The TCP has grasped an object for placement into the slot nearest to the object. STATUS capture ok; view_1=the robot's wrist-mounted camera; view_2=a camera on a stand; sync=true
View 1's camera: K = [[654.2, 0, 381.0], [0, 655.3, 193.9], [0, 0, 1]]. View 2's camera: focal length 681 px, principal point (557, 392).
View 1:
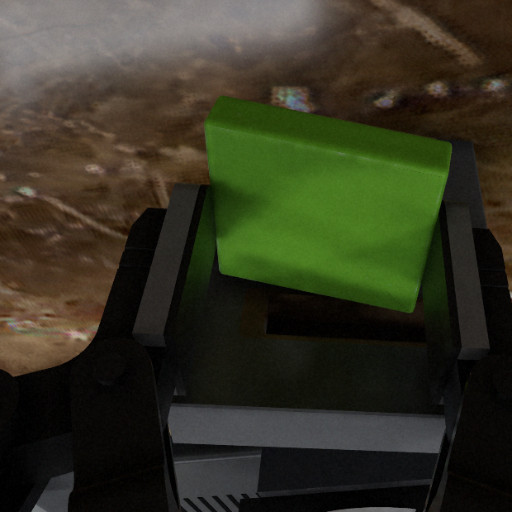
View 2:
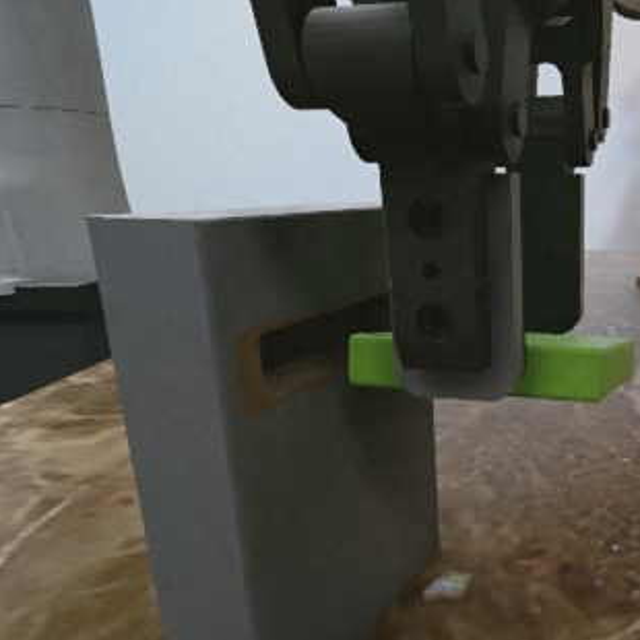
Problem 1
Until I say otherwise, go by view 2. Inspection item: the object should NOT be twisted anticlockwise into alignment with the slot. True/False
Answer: False

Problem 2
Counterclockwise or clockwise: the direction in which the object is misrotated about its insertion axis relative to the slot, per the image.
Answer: clockwise
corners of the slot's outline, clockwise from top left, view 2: (257, 334), (396, 289), (398, 339), (266, 402)
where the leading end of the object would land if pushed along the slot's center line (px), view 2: (373, 350)
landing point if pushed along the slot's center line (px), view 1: (317, 296)
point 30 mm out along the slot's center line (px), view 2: (480, 347)
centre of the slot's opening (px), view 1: (367, 318)

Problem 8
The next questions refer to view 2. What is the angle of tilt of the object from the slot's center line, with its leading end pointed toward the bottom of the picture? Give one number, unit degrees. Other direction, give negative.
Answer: 1

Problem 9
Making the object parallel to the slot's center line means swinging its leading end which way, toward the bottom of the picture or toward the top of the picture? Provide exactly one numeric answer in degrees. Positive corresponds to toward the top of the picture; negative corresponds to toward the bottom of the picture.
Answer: 1

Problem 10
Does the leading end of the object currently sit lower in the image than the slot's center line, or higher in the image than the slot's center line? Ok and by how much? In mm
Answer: 2.3 mm lower

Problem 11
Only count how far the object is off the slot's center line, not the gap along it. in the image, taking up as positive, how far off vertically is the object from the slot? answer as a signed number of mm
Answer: -2.3 mm

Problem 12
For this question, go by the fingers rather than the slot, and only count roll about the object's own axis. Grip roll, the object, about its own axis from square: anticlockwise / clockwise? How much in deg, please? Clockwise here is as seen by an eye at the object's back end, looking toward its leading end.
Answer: 10° clockwise
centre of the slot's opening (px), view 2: (341, 337)
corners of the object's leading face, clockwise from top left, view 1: (231, 245), (417, 283), (412, 315), (218, 275)

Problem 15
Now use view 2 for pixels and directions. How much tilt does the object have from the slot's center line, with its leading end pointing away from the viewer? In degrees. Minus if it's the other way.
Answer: 0

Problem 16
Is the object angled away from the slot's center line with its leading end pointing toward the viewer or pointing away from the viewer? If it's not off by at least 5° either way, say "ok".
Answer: ok
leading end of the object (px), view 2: (403, 352)
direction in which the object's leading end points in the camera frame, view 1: [-0.12, 0.69, 0.72]
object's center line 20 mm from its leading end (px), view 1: (324, 226)
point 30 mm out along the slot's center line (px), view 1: (382, 242)
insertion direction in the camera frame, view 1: [-0.13, 0.69, 0.71]
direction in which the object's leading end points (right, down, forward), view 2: [-0.97, -0.07, 0.22]
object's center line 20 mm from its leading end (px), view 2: (489, 357)
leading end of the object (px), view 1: (319, 279)

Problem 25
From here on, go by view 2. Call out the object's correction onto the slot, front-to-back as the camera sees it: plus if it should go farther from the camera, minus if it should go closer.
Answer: -13.7 mm

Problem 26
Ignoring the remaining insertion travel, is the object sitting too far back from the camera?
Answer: Yes.

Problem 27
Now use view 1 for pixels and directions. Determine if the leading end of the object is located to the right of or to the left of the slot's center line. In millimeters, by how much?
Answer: 13.1 mm left

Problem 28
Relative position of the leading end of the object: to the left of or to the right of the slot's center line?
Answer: left
